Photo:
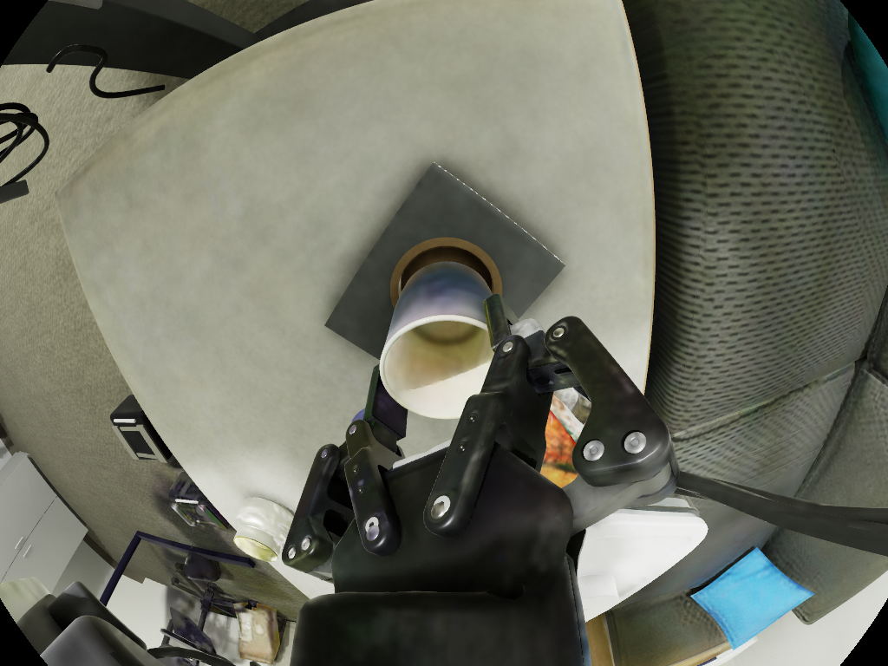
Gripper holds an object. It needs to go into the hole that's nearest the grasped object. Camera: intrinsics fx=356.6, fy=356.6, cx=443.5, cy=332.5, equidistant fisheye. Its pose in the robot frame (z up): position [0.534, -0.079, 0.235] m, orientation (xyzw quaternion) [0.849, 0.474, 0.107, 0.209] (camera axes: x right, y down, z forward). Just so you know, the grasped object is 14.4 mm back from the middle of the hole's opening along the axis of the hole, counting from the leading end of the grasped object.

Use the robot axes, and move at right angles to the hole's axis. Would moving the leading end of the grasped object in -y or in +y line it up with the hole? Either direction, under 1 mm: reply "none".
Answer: none
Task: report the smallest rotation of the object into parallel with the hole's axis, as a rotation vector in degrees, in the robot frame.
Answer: [-3, -7, 0]
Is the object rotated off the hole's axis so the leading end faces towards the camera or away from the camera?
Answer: Towards
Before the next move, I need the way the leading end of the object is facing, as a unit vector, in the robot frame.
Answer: [-0.12, 0.06, -0.99]
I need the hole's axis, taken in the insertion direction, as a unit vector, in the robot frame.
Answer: [0.00, 0.00, -1.00]
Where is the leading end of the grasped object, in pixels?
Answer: (446, 301)
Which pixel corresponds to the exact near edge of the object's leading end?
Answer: (447, 260)
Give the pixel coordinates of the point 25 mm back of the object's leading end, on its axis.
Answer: (446, 324)
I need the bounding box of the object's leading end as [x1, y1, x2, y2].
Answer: [402, 260, 490, 338]
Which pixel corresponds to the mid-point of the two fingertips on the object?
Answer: (442, 338)
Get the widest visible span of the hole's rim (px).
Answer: 95
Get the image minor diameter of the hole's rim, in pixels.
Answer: 89
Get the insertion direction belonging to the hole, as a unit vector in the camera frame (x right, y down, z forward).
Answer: [0.02, -0.46, 0.89]
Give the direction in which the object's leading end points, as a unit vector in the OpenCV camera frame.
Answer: [0.00, -0.57, 0.82]
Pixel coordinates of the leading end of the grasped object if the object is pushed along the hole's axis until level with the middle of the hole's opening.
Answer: (446, 293)
